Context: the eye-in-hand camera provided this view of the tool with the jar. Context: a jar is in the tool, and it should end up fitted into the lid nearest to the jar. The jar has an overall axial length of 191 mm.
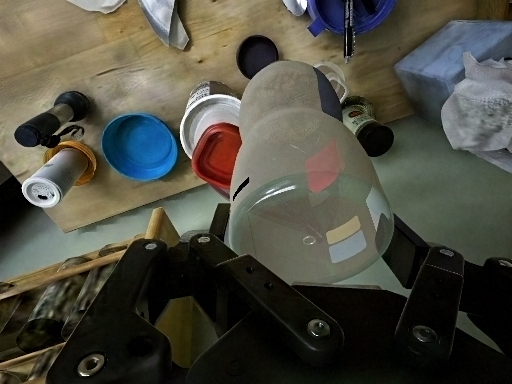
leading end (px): [283, 90]
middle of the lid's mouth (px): [257, 58]
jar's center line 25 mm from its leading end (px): [285, 101]
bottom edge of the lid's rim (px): [257, 79]
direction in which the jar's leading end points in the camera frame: [0.01, -0.67, 0.74]
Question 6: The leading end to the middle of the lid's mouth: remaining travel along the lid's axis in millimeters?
Hard to tell from nearly end-on: about 183 to 233 mm. A side view would settle it.
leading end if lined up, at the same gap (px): [286, 83]
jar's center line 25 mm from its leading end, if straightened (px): [289, 96]
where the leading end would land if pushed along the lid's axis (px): [256, 63]
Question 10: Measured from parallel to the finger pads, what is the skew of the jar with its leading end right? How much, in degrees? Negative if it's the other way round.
-1.0
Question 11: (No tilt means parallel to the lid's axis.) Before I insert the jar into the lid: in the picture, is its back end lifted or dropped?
Dropped
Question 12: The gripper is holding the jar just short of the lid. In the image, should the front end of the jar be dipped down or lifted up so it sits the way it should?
down
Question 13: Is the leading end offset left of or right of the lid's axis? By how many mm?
2 mm left
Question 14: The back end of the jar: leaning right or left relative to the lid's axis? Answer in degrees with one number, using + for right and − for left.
-8.1
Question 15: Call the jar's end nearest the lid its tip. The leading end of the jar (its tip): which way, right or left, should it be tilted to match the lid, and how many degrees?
Left, 8.1°
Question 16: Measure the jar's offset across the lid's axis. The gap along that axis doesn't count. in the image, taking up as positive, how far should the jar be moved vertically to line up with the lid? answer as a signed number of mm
+6 mm
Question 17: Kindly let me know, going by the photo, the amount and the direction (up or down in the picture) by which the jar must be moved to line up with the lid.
Up, 6 mm
